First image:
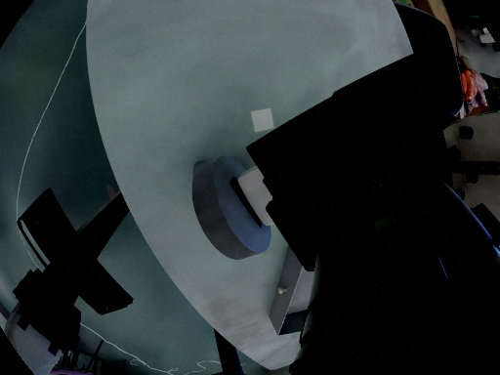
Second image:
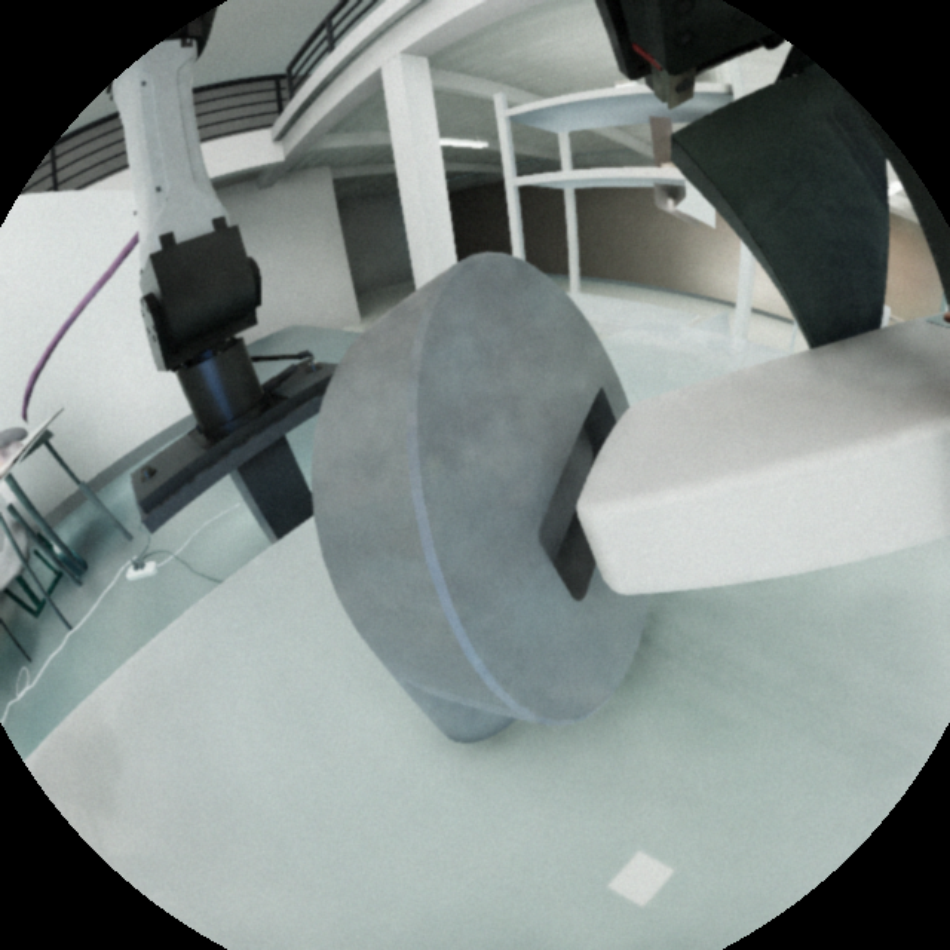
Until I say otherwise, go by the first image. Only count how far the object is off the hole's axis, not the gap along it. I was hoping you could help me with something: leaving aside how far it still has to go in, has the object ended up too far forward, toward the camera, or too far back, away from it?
back
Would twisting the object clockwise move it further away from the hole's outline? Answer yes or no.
Yes
